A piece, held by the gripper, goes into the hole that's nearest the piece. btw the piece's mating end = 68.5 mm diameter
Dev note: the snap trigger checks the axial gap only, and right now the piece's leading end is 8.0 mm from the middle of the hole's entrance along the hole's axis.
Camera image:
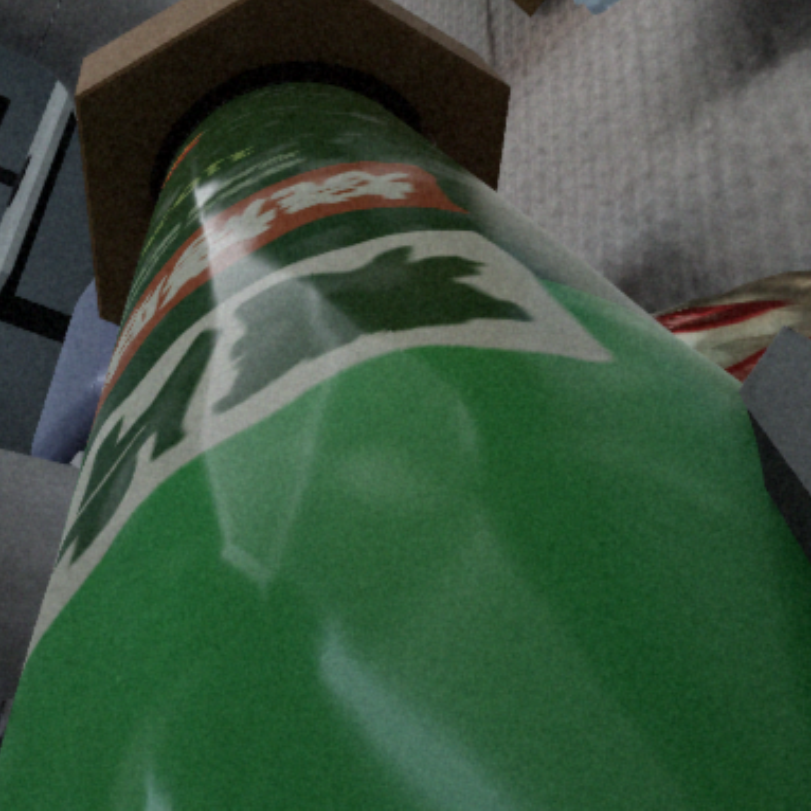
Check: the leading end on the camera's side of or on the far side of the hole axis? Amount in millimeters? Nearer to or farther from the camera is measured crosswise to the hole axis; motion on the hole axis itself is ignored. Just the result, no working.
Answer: Far side, 0.1 mm

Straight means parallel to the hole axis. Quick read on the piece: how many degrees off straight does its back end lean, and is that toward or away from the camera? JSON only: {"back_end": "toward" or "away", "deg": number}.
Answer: {"back_end": "toward", "deg": 13}

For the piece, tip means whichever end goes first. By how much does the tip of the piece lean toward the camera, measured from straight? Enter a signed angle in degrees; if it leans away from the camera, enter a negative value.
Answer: -13°

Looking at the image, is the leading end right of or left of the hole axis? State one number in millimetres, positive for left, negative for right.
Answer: 0.6
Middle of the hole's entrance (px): (299, 207)
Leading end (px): (301, 222)
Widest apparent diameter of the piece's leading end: 284 px
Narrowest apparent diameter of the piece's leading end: 273 px
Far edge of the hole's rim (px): (333, 325)
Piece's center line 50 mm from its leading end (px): (321, 289)
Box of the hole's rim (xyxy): [147, 60, 443, 331]
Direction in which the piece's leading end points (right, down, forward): [-0.11, -0.30, 0.95]
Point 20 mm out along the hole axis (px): (310, 245)
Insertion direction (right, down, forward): [-0.16, -0.50, 0.85]
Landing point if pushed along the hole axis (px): (297, 208)
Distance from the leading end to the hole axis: 0.6 mm
